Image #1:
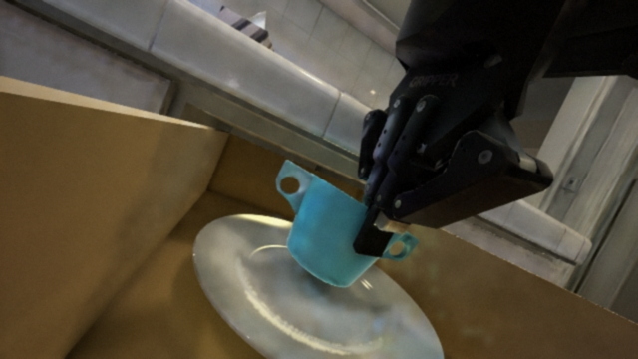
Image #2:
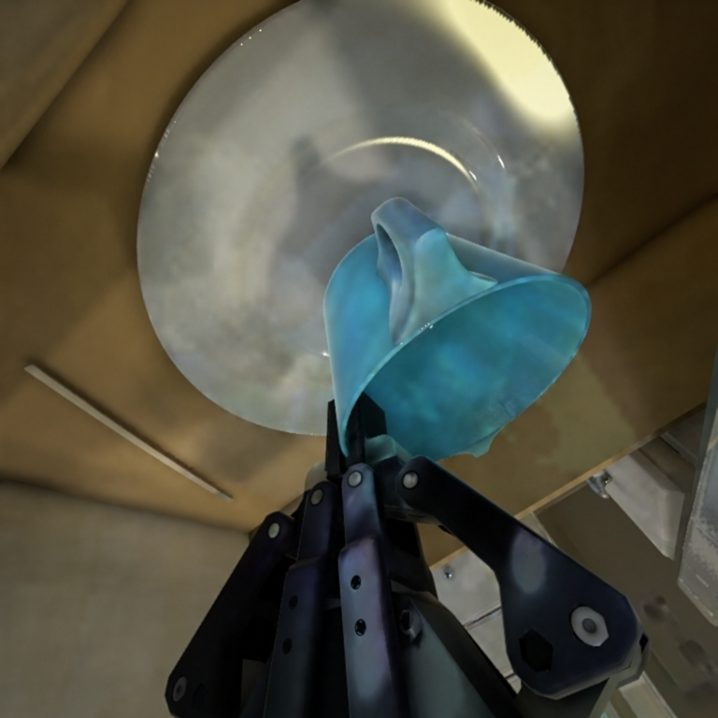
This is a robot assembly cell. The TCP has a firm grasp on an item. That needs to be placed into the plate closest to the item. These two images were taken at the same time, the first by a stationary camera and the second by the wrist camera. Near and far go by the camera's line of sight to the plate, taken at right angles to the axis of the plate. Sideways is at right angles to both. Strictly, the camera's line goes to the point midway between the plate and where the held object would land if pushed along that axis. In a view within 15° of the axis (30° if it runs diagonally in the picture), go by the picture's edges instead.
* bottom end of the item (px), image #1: (317,262)
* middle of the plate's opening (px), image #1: (325,271)
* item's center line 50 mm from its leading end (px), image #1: (346,215)
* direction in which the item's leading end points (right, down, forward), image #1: [-0.52, 0.85, 0.00]
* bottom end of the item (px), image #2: (389,291)
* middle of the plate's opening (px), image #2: (392,300)
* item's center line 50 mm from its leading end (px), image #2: (446,364)
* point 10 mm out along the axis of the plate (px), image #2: (399,310)
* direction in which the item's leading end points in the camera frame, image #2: [-0.38, -0.68, 0.62]
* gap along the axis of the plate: 5.8 mm
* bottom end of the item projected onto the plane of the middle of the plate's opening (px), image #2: (385,285)
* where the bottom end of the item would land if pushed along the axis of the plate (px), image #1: (315,268)
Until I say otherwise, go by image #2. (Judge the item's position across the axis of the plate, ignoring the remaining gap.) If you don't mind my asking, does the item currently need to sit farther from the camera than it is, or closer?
farther
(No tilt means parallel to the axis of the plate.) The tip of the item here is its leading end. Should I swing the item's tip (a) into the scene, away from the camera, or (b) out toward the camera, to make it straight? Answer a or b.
a
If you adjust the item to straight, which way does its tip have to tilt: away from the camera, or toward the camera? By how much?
Away from the camera, 8 degrees
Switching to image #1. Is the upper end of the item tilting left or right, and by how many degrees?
Right, 7 degrees
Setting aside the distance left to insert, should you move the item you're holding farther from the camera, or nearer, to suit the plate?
Farther
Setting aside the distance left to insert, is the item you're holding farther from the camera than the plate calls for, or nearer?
Nearer
